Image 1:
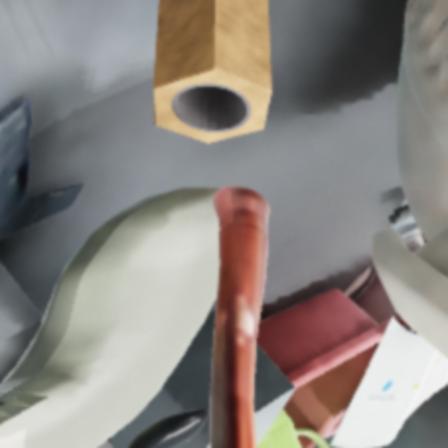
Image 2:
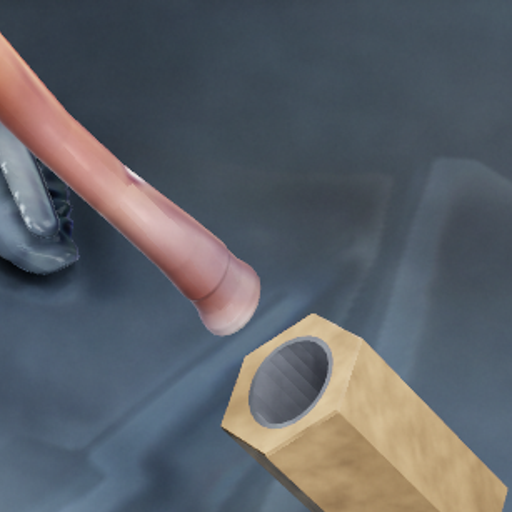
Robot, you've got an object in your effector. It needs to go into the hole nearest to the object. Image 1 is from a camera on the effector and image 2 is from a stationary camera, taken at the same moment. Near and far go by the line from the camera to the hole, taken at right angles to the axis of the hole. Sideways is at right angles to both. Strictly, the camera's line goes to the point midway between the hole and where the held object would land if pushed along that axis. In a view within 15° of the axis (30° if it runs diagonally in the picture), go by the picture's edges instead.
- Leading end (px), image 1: (240, 197)
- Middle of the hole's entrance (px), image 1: (211, 109)
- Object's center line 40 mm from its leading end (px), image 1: (239, 410)
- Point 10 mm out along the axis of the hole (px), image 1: (210, 151)
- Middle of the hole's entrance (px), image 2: (289, 382)
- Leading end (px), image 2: (237, 307)
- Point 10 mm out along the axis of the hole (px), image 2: (248, 342)
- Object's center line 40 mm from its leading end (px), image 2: (49, 123)
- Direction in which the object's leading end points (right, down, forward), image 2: [0.58, 0.55, 0.60]
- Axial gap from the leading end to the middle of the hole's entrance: 19.1 mm
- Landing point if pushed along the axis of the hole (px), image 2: (317, 386)
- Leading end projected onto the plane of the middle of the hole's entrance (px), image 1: (240, 114)

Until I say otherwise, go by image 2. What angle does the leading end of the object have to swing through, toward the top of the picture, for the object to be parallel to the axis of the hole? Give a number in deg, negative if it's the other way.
-0.3

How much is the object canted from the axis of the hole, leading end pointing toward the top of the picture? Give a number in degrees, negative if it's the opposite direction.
+0.3

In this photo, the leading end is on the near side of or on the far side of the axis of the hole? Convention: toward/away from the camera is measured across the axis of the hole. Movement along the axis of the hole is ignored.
Near side
